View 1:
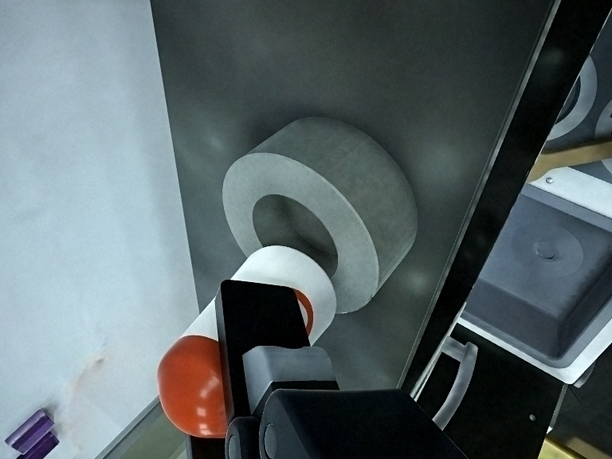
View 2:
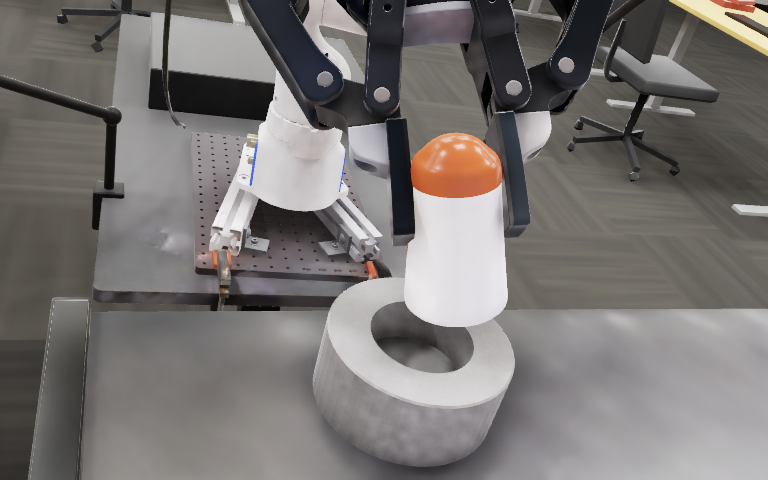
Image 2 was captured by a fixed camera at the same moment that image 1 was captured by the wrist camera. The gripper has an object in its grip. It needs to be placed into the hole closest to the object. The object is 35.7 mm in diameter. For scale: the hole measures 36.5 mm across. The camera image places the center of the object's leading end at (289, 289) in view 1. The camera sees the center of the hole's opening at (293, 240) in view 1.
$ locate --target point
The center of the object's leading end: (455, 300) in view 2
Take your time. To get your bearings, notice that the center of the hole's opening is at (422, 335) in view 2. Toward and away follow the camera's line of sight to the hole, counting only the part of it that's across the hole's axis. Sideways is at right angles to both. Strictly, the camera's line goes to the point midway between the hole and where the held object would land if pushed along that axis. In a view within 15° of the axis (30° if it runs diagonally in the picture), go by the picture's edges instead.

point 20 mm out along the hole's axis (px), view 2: (438, 289)
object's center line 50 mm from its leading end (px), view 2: (455, 166)
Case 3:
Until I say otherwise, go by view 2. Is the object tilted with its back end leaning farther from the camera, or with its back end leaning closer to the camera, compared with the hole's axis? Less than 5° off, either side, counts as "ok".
ok
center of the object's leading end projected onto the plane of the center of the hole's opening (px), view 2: (447, 322)
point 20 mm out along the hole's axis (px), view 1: (256, 275)
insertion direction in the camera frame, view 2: [-0.23, 0.82, 0.52]
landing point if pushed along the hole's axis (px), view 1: (306, 272)
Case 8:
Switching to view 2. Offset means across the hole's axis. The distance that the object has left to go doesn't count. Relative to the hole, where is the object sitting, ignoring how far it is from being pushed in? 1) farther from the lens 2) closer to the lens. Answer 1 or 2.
1
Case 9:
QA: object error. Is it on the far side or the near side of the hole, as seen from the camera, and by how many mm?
Far side, 12.1 mm
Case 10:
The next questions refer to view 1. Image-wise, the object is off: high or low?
Low
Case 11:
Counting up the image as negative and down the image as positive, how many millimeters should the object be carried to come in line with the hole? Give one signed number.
-11.3 mm
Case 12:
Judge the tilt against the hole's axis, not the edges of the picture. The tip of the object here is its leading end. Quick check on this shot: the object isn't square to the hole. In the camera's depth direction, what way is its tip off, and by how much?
Away from the camera, 16°
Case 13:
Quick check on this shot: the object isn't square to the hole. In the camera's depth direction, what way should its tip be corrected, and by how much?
Toward the camera, 16°
